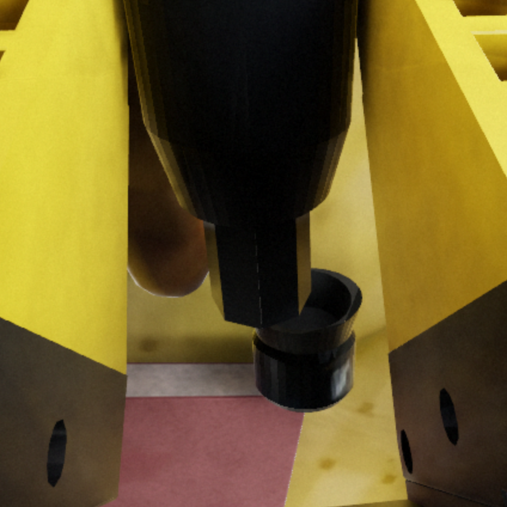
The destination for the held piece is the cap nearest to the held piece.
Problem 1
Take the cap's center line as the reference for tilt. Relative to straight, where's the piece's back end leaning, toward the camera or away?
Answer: It's leaning toward the camera.
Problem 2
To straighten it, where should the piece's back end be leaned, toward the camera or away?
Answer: It should be leaned away from the camera.
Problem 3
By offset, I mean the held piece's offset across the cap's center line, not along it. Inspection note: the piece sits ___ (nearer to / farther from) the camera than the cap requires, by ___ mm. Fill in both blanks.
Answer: Nearer to, 17.6 mm
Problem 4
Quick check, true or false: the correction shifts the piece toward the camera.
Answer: False
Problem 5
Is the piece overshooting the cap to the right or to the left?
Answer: left
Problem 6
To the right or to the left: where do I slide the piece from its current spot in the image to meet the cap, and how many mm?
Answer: To the right, 8.9 mm
